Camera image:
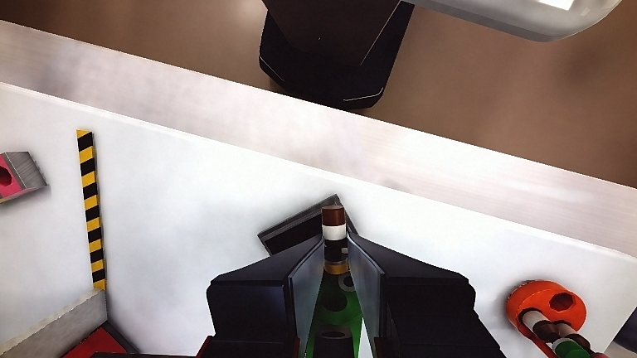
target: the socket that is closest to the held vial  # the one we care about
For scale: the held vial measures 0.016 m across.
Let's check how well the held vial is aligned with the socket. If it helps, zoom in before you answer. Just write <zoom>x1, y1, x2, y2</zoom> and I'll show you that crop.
<zoom>250, 178, 430, 358</zoom>
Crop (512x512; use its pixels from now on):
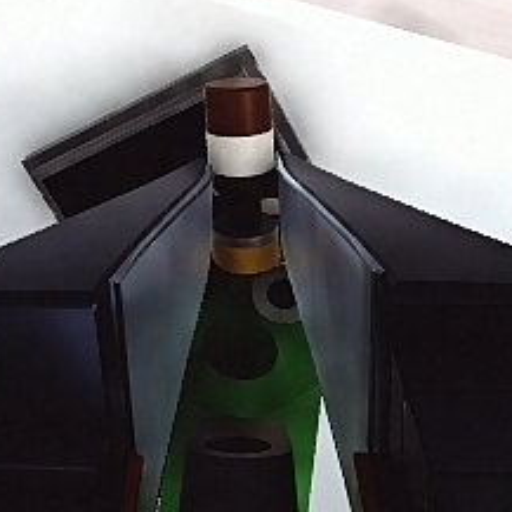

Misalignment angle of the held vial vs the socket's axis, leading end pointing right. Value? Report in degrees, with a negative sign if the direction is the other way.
8

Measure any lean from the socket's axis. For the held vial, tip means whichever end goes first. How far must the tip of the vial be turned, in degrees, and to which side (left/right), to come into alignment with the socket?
8 degrees, left

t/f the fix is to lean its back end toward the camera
true

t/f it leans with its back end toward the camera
false

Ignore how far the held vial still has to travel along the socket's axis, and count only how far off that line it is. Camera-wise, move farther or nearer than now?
Nearer
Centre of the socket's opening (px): (239, 346)
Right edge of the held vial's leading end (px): (279, 257)
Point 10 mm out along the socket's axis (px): (242, 310)
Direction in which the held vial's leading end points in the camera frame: [0.06, 1.00, 0.02]
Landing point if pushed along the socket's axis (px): (240, 333)
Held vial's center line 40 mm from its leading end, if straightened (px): (259, 101)
